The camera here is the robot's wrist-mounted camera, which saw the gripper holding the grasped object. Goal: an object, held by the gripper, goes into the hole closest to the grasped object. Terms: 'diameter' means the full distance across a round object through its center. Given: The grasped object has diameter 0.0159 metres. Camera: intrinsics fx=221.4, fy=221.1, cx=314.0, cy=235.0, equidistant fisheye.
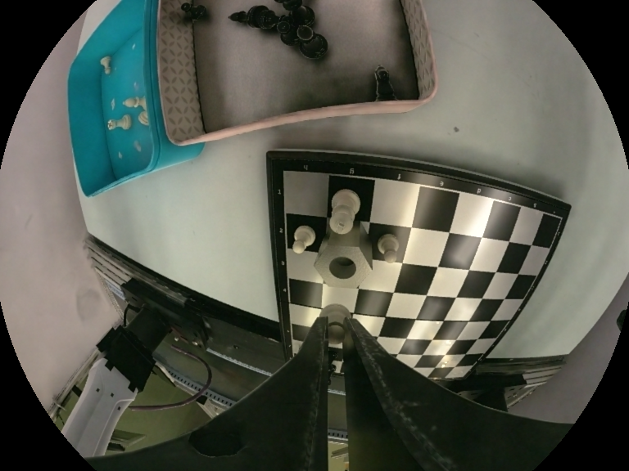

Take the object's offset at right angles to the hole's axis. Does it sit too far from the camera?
Yes.
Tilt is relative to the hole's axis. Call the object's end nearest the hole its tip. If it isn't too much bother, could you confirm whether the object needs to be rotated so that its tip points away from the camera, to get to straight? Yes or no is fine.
No
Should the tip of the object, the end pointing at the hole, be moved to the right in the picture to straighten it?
Yes
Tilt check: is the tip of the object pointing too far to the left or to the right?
left
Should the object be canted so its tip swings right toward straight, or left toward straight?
Right
